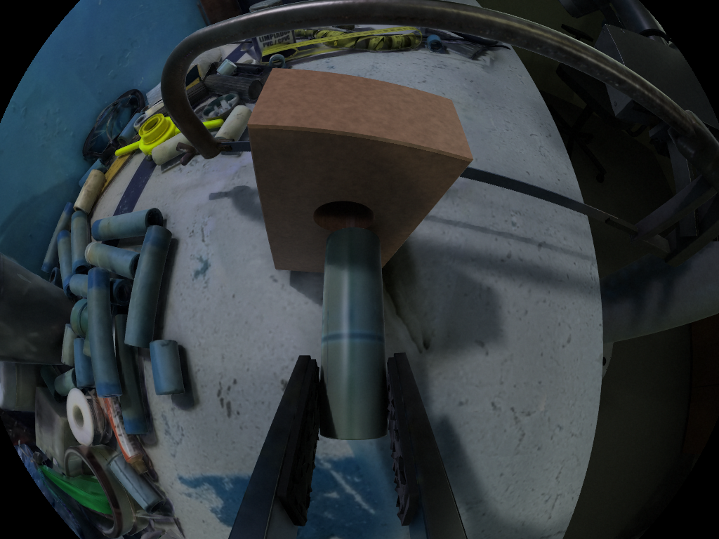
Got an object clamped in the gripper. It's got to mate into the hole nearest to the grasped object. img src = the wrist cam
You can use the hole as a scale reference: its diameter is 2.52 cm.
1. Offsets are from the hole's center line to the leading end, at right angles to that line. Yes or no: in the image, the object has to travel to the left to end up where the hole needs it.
Yes
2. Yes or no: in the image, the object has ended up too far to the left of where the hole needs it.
No
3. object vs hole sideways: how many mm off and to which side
4 mm, right
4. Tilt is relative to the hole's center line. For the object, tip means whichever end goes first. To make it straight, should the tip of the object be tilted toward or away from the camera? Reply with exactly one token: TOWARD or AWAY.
TOWARD
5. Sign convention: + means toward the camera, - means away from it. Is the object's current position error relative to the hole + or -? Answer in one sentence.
The error is -.
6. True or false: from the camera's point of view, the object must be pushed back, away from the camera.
False
